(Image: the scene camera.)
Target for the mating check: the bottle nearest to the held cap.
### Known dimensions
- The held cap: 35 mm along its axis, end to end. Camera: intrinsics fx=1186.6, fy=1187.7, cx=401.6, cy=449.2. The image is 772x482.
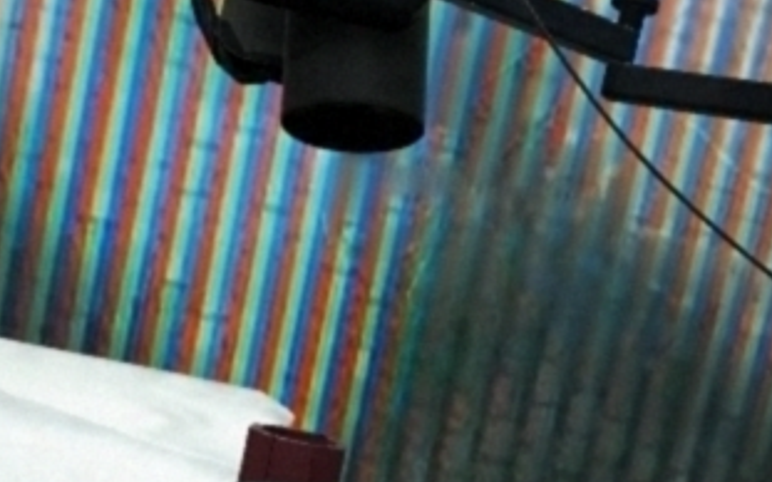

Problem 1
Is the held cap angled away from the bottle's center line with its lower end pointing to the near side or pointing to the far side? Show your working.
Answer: If it were straight, the held cap would be seen about 97° from end-on
It's seen about 109° from end-on
Its upper end leans 109 - 97 = 12° to the far side, so its lower end points to the near side
Answer: Near side

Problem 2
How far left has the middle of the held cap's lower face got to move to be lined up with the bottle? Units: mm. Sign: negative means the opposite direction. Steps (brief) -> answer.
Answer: Lower end at (352, 130), bottle at (299, 436)
Gap along the axis ≈ 36.6 mm
Pushed straight on, it lands at (287, 434)
Its miss has a component of 12.5 px left
Scale that way ≈ 8.3 px/mm
Offset = 12.5 / 8.3 = 1.5 mm
Answer: -1.5

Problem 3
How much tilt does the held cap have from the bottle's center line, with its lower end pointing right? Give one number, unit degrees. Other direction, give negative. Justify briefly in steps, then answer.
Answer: Lower end at (352, 130)
10 mm back along its center line: (356, 46)
If it were straight, that would be at (371, 43)
The difference has a component of 13.8 px left
At about 8.65 px/mm, that's 13.8 / 8.65 = 1.6 mm
Its upper end leans asin(1.6 / 10) = 9° that way, so its lower end points right
Answer: 9
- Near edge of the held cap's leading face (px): (355, 103)
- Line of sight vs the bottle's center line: 82°
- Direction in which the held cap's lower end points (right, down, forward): [-0.04, 1.00, -0.08]
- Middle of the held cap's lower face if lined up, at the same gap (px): (365, 134)
